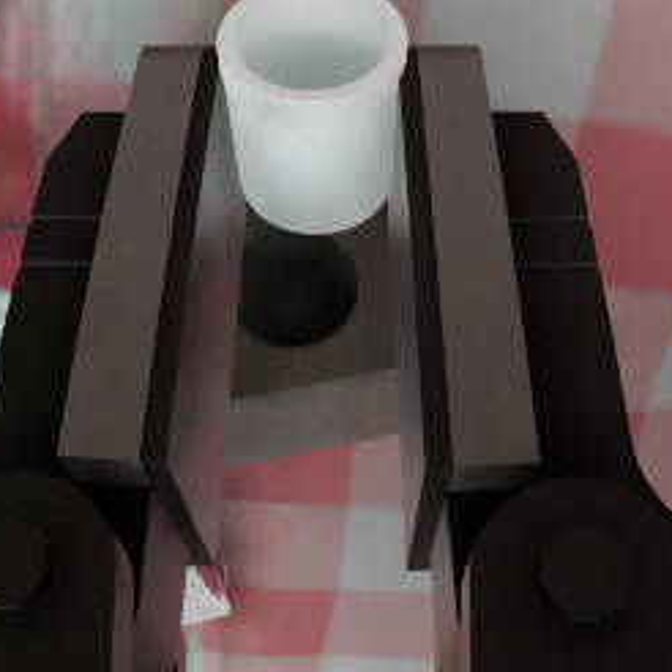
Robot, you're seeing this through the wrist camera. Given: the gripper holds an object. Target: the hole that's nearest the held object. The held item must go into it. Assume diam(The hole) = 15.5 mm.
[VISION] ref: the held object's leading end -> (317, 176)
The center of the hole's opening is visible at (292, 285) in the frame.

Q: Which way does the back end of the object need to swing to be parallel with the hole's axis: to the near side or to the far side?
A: Near side
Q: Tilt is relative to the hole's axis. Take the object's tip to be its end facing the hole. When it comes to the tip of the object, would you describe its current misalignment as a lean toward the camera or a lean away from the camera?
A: Toward
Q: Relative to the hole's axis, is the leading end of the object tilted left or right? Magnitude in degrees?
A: 1° left
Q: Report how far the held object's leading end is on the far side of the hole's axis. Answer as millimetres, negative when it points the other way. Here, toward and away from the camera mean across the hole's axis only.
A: -2.4
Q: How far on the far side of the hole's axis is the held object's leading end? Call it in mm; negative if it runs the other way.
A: -2.4
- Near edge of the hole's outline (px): (298, 346)
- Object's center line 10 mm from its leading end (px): (314, 100)
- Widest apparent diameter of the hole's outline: 133 px
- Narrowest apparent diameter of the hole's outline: 119 px
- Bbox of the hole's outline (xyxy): [226, 227, 358, 346]
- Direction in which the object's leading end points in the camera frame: [-0.01, 0.61, 0.79]
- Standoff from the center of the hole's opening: 27.3 mm
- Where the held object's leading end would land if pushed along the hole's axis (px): (325, 300)
